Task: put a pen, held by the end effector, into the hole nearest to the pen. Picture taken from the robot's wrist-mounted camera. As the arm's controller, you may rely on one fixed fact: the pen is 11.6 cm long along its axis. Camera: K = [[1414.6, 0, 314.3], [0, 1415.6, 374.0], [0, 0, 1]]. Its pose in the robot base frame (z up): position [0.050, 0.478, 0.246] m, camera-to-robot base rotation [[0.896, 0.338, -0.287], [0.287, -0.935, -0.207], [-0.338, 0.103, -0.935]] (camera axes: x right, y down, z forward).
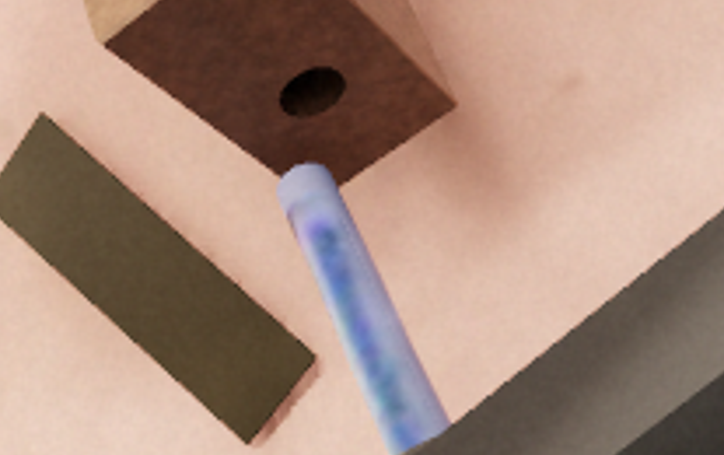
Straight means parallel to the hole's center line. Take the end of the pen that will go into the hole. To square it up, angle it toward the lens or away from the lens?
Toward the lens

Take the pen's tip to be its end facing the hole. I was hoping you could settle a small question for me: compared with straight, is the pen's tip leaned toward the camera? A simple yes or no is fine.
No

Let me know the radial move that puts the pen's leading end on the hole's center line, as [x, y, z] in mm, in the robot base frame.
[2.7, 8.6, 6.7]

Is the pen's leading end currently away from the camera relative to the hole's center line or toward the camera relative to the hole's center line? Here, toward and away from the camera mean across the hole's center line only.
Away

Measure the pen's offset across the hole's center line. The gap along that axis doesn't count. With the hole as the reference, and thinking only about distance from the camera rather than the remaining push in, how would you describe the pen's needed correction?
Closer to the camera

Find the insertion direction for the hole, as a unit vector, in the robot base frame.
[-0.68, 0.57, -0.46]

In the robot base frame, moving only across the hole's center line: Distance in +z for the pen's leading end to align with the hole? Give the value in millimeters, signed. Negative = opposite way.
+6.7

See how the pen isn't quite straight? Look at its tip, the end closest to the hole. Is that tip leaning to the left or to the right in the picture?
Left

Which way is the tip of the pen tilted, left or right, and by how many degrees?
Left, 3 degrees

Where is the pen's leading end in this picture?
(304, 187)

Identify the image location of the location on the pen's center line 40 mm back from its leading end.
(410, 409)

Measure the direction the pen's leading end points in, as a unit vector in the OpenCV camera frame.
[-0.29, -0.69, 0.66]

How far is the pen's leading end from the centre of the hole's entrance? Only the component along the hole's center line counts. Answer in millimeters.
5.5 mm

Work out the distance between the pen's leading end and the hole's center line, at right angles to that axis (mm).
11.2 mm
